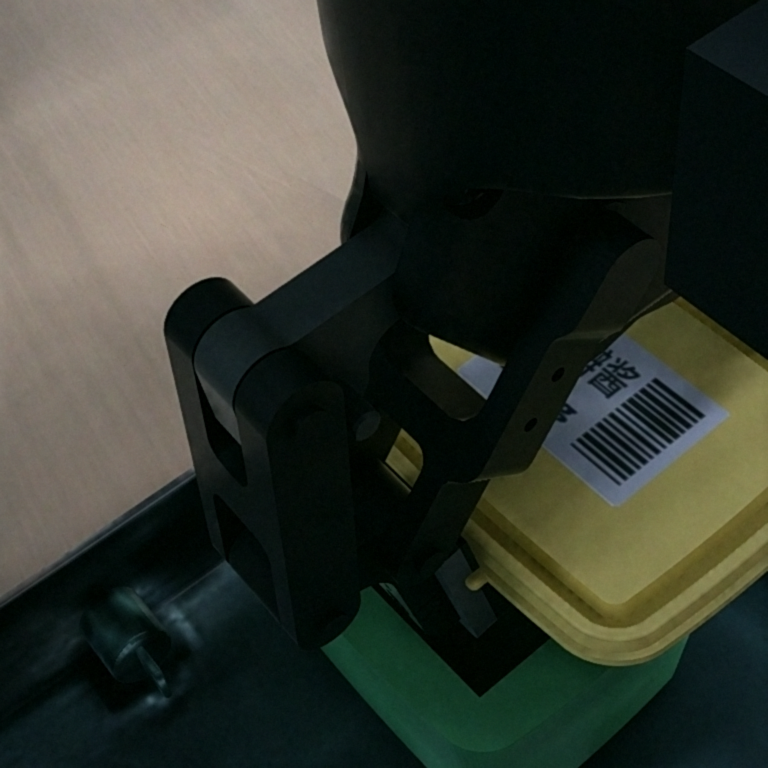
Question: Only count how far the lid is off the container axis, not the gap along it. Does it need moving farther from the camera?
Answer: No.
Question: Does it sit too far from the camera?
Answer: Yes.
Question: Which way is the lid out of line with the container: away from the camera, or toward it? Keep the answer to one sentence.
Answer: It is out of line away from the camera.
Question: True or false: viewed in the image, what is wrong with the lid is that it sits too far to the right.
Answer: True
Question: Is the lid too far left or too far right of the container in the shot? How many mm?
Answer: Right, 22 mm
